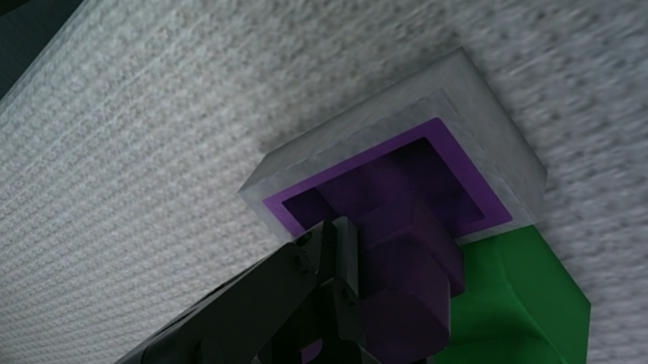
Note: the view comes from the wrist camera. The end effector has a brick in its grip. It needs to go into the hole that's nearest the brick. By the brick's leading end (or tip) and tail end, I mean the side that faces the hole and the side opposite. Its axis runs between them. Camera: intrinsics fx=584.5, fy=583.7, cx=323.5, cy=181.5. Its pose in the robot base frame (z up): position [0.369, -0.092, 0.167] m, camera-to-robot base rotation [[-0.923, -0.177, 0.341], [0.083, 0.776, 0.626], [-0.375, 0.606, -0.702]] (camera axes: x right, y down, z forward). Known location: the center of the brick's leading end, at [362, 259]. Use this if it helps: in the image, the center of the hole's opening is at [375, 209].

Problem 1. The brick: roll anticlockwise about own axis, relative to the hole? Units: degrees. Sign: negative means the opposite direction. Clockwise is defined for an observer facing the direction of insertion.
-2

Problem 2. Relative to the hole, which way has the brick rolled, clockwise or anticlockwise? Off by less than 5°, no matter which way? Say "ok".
ok

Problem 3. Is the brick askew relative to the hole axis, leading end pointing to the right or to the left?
left

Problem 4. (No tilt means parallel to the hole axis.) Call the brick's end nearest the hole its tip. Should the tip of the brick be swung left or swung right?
It should be swung right.

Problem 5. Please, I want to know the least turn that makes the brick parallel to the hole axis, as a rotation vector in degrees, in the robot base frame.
[-6, 13, 0]

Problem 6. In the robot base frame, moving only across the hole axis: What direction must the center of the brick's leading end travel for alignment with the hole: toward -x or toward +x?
-x

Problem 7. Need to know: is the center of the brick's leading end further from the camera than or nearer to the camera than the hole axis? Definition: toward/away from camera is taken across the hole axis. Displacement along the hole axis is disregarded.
further

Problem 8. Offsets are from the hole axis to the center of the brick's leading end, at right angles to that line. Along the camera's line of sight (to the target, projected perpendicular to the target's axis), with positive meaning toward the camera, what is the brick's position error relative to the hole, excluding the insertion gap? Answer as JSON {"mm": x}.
{"mm": -15}

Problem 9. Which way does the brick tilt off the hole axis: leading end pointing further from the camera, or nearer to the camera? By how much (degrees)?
10° further

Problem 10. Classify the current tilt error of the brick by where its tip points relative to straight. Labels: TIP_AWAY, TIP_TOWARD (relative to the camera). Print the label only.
TIP_AWAY

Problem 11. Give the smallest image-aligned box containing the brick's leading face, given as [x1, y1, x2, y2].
[267, 189, 465, 317]

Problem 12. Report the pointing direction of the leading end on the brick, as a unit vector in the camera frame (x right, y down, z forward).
[0.17, -0.55, 0.82]

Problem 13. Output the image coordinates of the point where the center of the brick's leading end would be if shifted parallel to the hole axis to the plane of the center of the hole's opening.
[371, 241]
